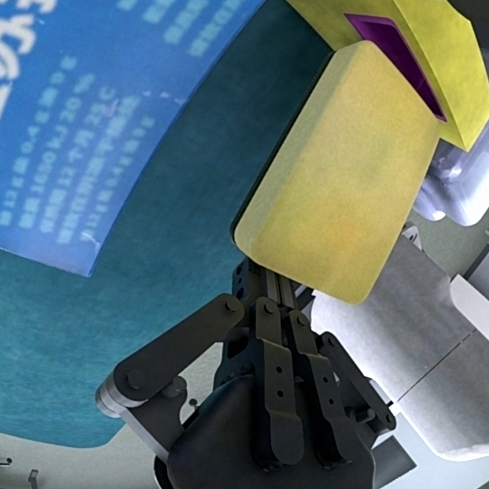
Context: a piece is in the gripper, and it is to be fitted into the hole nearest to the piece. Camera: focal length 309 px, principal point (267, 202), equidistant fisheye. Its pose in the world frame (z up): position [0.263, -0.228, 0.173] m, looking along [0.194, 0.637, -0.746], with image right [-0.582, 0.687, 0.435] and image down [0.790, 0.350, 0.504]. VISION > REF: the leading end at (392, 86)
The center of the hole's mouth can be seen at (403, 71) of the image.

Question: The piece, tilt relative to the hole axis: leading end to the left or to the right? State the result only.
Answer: left

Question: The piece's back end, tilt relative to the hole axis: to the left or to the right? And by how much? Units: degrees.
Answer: right, 9 degrees

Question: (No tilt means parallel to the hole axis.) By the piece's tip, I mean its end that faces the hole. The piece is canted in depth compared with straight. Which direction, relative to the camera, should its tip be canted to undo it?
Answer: Toward the camera
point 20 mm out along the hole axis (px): (384, 98)
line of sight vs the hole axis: 67 degrees
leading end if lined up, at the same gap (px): (392, 86)

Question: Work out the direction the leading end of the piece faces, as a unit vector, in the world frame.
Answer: [-0.96, 0.07, -0.28]
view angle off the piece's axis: 56 degrees

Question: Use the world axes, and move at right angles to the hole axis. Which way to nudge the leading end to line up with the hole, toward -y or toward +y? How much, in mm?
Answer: 0 mm

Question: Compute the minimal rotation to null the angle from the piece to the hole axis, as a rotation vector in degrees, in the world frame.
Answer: [0, 17, 4]
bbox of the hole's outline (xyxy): [350, 19, 444, 118]

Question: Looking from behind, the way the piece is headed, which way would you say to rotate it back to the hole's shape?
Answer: Clockwise.

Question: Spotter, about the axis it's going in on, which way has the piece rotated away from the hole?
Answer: Counterclockwise
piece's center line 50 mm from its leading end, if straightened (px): (339, 160)
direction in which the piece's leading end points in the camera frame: [0.48, -0.87, 0.07]
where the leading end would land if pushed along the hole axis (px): (403, 71)
